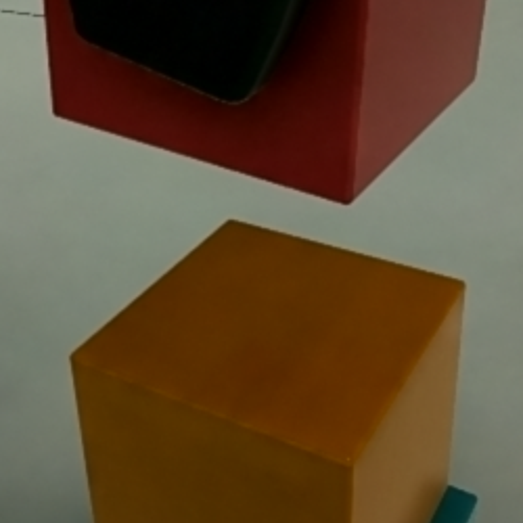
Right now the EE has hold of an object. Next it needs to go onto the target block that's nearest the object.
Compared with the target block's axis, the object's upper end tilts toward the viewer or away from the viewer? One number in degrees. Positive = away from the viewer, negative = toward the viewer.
-1
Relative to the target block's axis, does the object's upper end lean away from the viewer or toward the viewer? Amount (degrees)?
1° toward
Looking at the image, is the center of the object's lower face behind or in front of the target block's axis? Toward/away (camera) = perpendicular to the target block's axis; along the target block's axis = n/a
behind
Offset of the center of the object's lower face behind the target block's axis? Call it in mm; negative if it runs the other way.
7.3
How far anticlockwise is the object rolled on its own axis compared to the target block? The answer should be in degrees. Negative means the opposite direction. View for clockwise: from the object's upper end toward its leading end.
-1
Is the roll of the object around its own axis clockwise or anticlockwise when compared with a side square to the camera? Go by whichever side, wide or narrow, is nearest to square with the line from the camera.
clockwise
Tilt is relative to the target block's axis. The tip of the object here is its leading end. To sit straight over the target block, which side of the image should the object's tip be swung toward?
Right
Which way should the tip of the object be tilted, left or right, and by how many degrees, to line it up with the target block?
Right, 3 degrees
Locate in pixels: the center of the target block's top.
x=278, y=314
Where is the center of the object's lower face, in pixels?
x=276, y=99
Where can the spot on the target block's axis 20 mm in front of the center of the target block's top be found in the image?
x=276, y=184
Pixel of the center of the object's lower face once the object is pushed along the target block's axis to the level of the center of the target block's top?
x=278, y=284
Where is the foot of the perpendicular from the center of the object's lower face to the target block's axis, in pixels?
x=275, y=123
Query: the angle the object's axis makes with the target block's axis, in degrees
3
